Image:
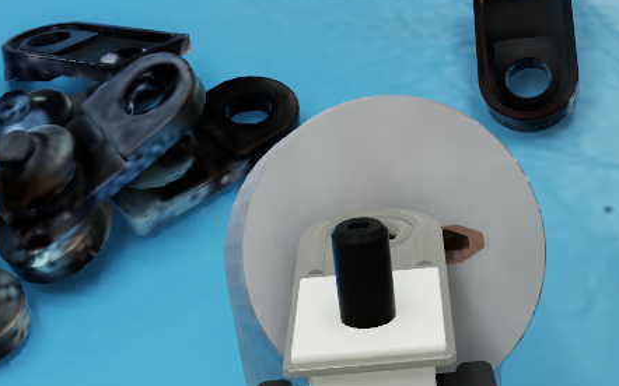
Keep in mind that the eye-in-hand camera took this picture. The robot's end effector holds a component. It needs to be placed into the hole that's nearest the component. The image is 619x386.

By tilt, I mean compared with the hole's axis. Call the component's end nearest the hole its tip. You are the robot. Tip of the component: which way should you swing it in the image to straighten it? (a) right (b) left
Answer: b
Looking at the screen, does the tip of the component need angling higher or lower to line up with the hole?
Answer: Lower
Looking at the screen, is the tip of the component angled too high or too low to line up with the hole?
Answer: Too high
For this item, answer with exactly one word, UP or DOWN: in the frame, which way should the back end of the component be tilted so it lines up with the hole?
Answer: UP
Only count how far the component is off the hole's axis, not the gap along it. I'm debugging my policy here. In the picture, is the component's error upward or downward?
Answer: Upward
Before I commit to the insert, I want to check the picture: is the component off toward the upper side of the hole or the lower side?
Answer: It's off toward the upper side in the picture.
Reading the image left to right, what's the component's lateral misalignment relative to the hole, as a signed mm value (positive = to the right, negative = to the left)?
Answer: -4 mm
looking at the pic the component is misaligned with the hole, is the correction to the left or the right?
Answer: to the right
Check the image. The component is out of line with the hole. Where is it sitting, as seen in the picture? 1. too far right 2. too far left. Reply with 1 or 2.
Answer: 2
